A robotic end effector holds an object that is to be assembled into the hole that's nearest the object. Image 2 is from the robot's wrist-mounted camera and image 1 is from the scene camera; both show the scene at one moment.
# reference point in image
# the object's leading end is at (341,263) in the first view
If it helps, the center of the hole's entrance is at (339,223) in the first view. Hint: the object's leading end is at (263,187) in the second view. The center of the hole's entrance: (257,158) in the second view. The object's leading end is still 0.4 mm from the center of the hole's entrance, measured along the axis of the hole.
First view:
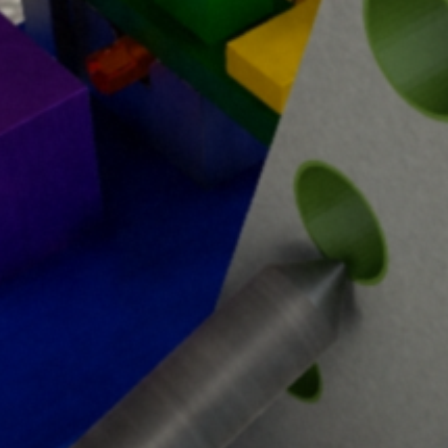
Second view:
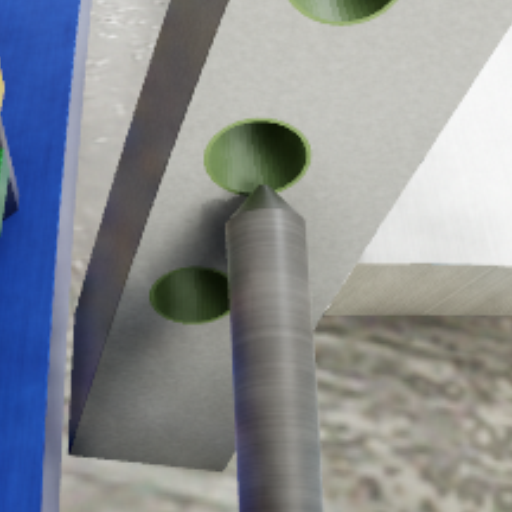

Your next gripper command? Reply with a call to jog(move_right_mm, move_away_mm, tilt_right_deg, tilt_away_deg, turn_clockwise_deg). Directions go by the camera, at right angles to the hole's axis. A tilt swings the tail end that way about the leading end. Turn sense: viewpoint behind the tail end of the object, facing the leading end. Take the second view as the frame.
jog(-0.3, -5.7, 2, -21, 0)
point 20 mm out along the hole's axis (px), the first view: (199,309)
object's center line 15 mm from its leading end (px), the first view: (246,353)
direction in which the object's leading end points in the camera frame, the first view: [0.73, -0.68, 0.06]
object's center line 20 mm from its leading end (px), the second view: (270,309)
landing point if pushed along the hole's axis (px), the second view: (263,185)
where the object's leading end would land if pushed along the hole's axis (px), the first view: (344,262)
